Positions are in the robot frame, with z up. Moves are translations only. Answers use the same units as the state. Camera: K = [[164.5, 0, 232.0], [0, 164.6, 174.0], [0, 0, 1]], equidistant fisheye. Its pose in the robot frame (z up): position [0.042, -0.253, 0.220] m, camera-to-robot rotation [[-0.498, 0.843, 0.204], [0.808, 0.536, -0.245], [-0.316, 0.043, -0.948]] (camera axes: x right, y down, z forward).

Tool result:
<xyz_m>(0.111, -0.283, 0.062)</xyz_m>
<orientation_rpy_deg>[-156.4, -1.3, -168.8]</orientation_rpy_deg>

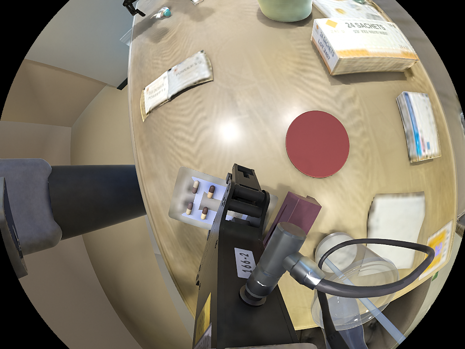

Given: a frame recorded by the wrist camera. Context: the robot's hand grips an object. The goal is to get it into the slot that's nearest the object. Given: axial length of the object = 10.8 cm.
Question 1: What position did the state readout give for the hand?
(0.111, -0.283, 0.062)
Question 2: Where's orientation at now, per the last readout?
[-156.4, -1.3, -168.8]
